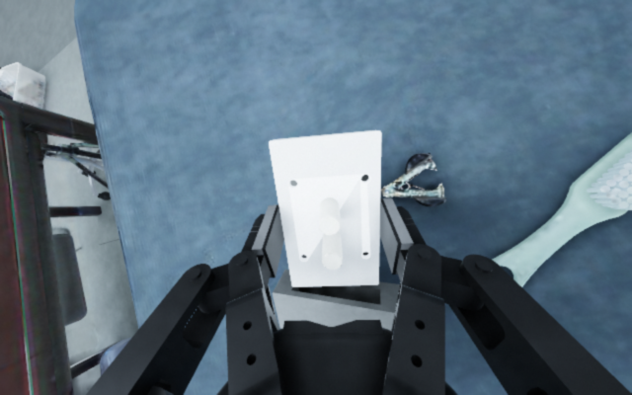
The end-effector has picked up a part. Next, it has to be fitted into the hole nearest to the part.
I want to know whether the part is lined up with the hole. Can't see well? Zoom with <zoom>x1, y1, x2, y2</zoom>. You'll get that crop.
<zoom>200, 110, 460, 370</zoom>
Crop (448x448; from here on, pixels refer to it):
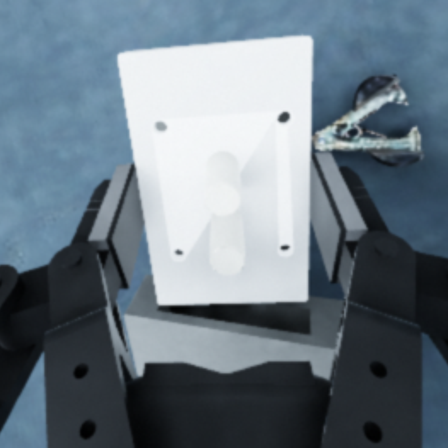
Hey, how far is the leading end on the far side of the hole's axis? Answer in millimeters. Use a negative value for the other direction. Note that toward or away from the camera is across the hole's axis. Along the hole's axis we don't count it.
3.8
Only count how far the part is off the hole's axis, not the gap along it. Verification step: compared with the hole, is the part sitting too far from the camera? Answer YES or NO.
YES
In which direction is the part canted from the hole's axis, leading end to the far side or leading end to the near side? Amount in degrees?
near side, 4°
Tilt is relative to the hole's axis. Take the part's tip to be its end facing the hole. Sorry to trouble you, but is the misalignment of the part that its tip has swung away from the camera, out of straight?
No
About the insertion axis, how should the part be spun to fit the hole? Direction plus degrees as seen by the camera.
CW 12°
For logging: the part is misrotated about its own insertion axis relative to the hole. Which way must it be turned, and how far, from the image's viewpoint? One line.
clockwise 12 degrees
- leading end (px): (231, 294)
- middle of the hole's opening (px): (232, 310)
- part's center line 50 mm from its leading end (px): (223, 183)
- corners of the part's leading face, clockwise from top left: (161, 288), (302, 283), (308, 302), (157, 305)
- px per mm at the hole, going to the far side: 2.0
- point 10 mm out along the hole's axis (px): (230, 291)
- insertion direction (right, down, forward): [0.09, 0.92, 0.39]
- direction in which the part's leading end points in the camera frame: [0.09, 0.94, 0.33]
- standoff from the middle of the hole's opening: 4.3 mm
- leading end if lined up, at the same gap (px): (231, 302)
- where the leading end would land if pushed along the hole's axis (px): (231, 302)
